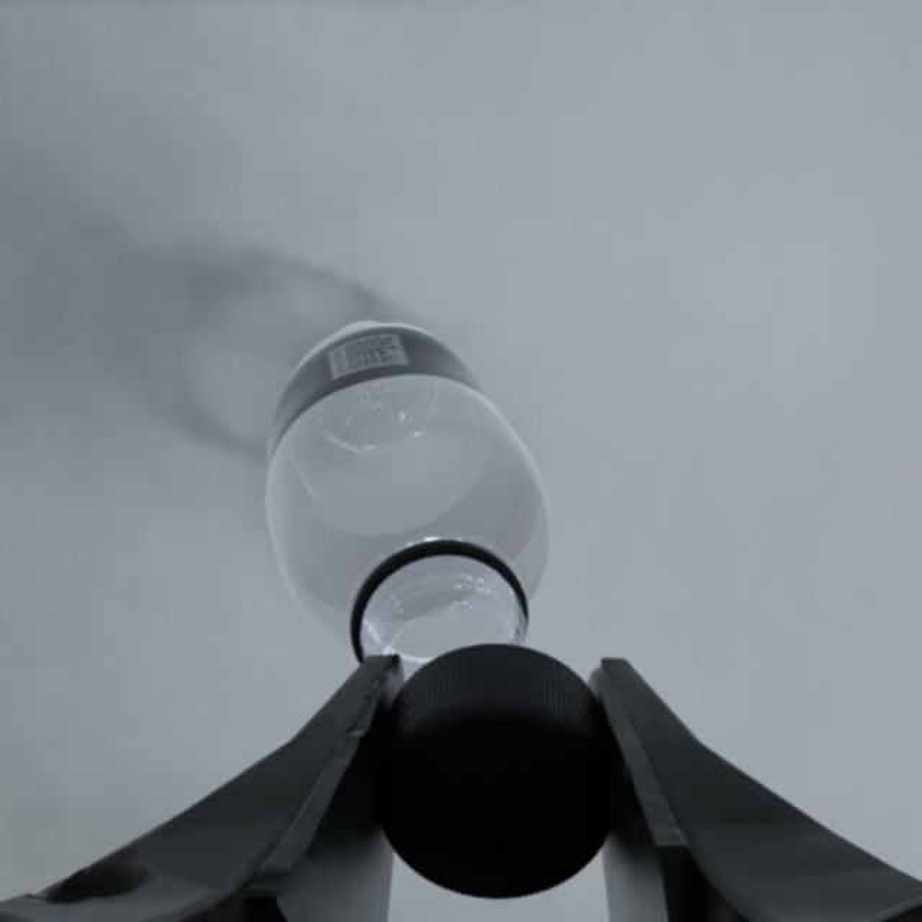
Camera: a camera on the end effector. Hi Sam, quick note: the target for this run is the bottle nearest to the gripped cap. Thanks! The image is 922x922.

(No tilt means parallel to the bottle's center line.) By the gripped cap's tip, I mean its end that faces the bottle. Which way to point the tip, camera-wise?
Toward the camera.

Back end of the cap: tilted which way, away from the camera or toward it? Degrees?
Toward the camera, 3.2°

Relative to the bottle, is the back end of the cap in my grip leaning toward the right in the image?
No

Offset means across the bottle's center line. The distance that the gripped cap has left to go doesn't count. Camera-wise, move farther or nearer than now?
Farther

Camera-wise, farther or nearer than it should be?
Nearer

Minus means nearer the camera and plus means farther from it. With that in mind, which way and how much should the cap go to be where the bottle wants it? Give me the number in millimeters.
+3.2 mm

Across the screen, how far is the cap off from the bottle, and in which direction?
2.7 mm to the right

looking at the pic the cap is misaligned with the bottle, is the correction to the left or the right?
to the left
